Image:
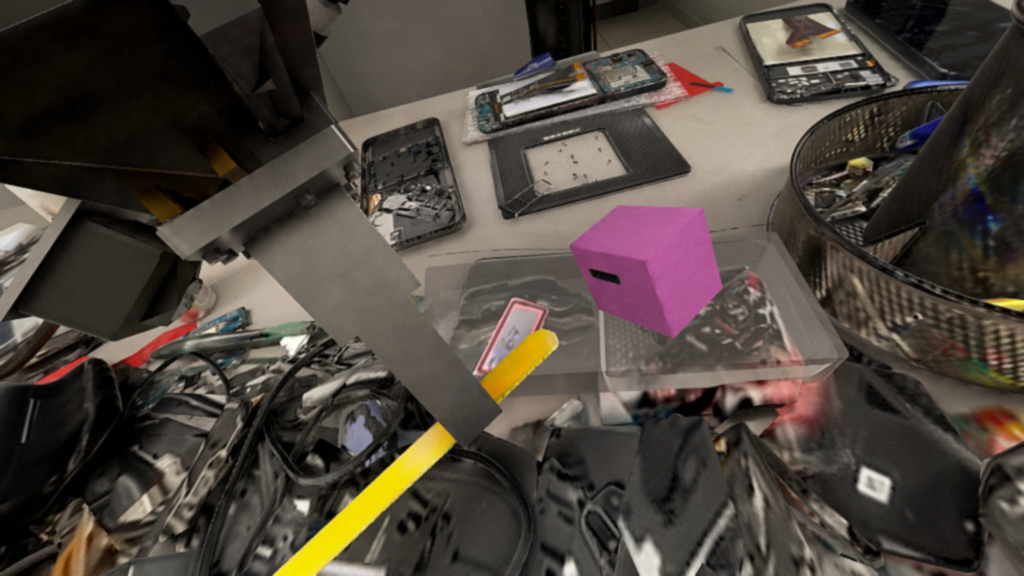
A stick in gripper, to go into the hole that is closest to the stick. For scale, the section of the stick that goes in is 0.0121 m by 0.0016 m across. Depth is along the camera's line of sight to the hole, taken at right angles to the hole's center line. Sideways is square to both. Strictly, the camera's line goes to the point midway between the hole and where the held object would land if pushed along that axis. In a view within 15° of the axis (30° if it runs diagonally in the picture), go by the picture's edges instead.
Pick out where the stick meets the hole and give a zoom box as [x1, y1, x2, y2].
[460, 240, 660, 440]
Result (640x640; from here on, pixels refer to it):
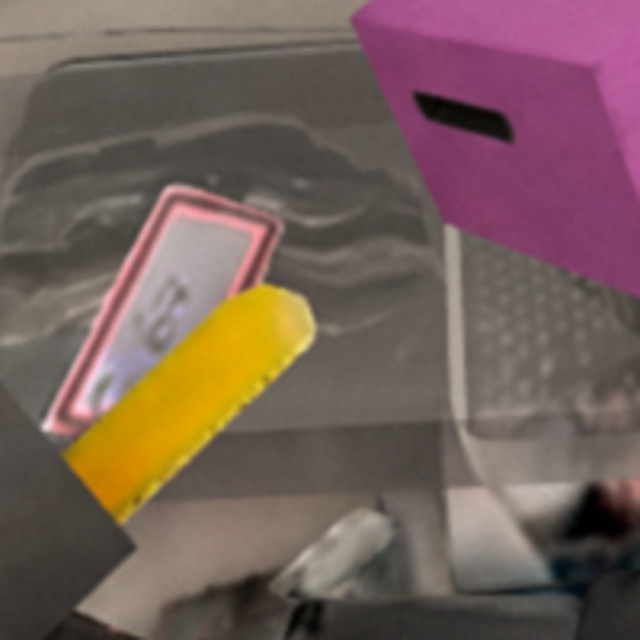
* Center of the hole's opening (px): [461, 115]
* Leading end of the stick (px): [298, 293]
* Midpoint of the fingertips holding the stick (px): [36, 553]
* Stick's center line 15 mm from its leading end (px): [202, 383]
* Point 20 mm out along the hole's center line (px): [342, 221]
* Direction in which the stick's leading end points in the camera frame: [0.73, -0.63, 0.26]
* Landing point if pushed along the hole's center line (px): [468, 140]
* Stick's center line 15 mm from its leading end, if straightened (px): [201, 381]
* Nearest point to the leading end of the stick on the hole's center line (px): [288, 270]

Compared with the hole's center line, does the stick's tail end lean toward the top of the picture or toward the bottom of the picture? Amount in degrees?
1.2° down

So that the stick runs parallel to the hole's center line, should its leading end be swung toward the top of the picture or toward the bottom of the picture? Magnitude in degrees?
1.2° down

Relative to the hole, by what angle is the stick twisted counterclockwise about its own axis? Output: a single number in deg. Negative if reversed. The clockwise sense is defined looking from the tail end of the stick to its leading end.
-15.5

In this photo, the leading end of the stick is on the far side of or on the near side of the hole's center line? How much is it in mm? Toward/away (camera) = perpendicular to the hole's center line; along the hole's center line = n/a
3 mm to the far side
